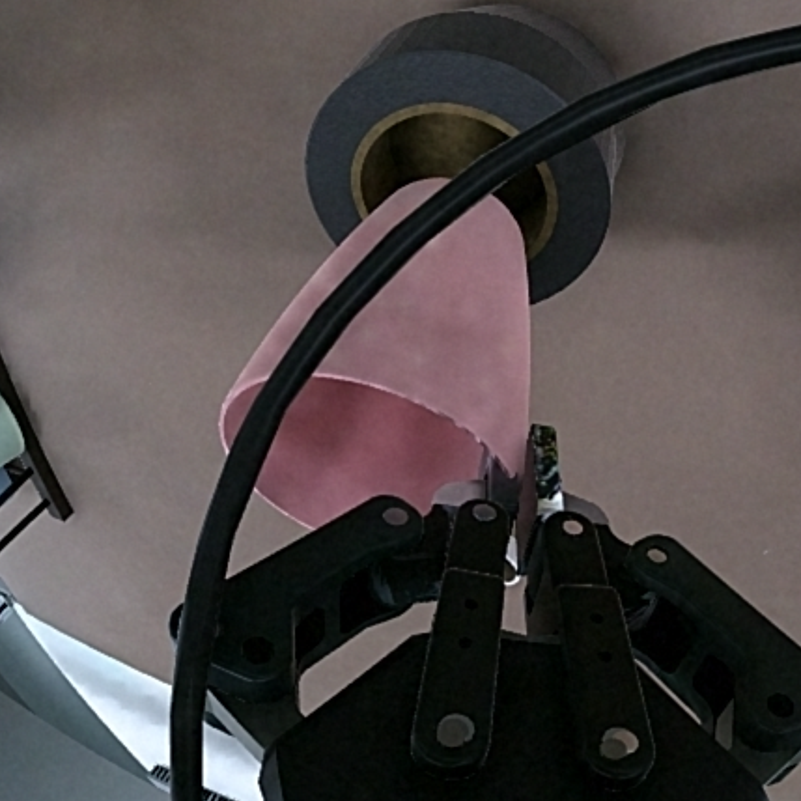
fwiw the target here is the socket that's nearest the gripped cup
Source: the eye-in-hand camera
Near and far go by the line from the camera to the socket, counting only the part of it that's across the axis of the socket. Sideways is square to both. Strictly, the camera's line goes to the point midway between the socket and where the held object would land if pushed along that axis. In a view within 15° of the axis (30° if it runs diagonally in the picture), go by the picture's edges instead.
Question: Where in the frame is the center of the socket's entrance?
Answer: (451, 198)
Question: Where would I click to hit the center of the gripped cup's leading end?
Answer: (450, 239)
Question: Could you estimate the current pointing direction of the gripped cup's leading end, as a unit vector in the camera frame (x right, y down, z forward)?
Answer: [0.13, -0.65, 0.75]
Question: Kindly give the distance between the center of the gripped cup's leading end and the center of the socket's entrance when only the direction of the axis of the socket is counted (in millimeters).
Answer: 4.0
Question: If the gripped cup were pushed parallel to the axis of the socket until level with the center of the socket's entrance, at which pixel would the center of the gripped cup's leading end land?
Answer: (453, 232)
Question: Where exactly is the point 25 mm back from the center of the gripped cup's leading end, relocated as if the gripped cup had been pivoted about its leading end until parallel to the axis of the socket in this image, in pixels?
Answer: (433, 284)
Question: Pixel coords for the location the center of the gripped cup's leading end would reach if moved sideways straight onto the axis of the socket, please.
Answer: (448, 204)
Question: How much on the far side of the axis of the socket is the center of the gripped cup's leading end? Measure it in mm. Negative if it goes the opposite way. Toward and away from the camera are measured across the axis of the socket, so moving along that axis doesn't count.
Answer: 14.1
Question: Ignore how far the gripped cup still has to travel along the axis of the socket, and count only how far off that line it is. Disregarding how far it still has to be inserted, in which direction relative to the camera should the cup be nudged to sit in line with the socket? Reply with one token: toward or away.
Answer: toward
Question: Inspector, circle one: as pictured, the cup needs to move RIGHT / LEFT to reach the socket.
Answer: Left
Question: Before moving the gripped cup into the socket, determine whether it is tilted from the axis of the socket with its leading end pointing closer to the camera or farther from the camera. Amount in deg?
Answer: 1° farther
